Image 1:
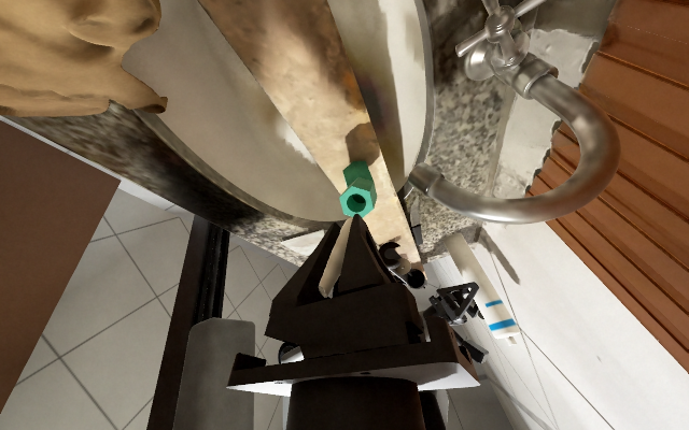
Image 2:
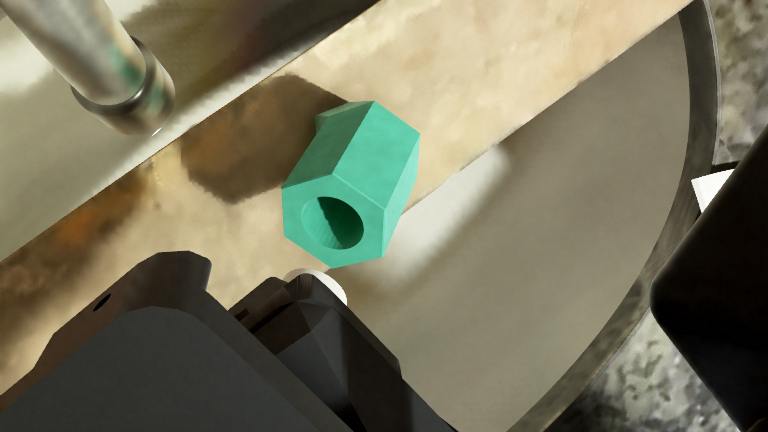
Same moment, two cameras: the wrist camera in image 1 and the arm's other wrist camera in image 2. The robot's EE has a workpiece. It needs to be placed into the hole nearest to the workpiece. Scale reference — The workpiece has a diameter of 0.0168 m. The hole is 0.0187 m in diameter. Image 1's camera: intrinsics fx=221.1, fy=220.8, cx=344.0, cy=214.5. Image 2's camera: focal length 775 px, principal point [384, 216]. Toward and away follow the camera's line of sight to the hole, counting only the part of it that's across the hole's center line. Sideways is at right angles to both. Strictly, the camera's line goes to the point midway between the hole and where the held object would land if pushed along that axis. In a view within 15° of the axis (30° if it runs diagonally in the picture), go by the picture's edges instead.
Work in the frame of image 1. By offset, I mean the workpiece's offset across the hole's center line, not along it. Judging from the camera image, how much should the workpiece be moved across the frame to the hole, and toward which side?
7.6 mm toward the left
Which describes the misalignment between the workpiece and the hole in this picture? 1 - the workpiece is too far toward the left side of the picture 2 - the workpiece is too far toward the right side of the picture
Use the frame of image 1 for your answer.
2
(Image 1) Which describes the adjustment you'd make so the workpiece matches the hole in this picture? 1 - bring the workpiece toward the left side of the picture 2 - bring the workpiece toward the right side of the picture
1
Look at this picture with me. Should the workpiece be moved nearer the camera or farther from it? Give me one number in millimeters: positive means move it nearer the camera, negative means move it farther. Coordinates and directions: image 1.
+6.2 mm
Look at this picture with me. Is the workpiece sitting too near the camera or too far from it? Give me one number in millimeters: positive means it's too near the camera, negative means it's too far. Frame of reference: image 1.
-6.2 mm
